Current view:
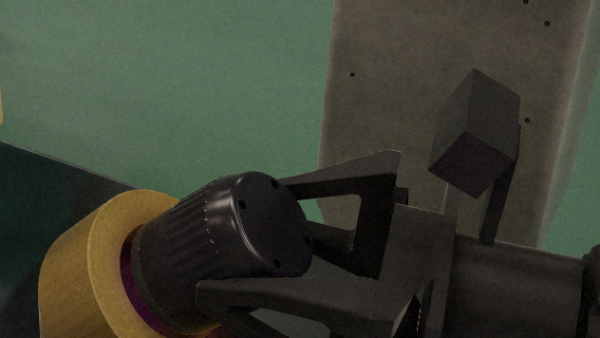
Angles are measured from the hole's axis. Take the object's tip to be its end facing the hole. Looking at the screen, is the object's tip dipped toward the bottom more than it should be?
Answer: No
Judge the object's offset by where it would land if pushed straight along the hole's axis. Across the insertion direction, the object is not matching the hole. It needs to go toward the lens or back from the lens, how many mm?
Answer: Toward the lens, 1.2 mm.
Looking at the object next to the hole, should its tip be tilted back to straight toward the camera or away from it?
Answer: Its tip should be tilted back away from the camera.
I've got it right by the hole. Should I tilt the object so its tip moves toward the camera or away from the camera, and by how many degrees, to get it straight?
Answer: Tip away from the camera, 2°
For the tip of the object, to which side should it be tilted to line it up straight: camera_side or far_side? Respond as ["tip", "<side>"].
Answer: ["tip", "far_side"]
